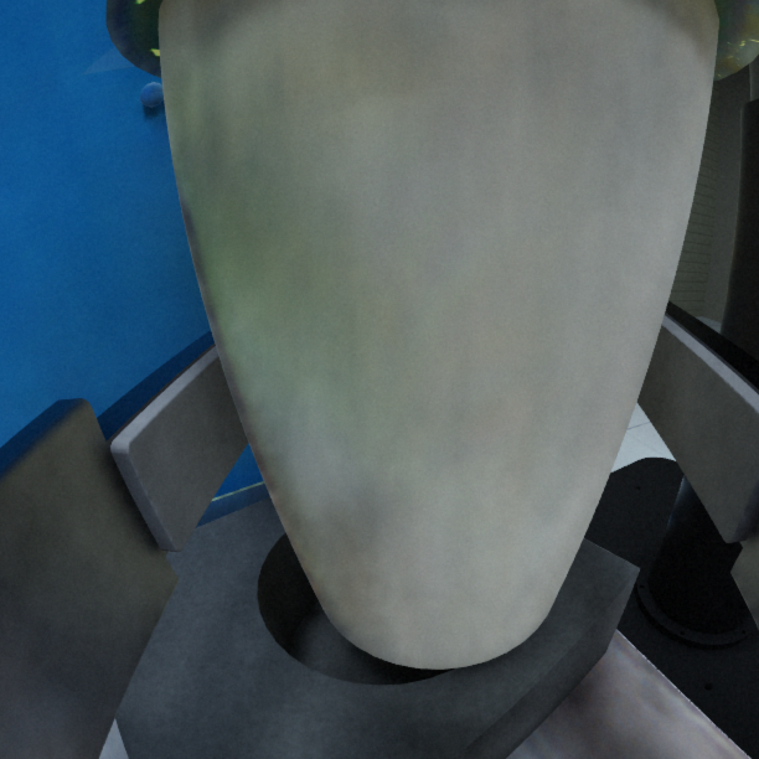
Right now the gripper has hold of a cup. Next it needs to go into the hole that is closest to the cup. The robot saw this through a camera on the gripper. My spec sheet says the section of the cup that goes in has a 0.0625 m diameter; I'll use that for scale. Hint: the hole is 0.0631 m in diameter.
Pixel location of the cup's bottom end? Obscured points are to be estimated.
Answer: x=436, y=572
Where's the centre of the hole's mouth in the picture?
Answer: x=386, y=570
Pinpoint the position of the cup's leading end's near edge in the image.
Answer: x=450, y=672
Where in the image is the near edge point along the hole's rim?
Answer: x=388, y=685
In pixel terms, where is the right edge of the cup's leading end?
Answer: x=549, y=561
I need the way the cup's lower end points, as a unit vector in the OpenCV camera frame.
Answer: [-0.01, 0.89, 0.46]
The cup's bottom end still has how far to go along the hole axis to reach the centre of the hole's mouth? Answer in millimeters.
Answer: 3 mm
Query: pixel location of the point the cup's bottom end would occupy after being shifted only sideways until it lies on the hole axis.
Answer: x=385, y=562
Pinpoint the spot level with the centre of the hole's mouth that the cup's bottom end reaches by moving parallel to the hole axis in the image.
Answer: x=436, y=581
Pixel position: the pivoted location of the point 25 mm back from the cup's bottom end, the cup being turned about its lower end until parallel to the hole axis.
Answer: x=435, y=483
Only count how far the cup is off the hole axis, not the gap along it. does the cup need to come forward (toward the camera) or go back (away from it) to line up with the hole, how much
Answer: back, 4 mm
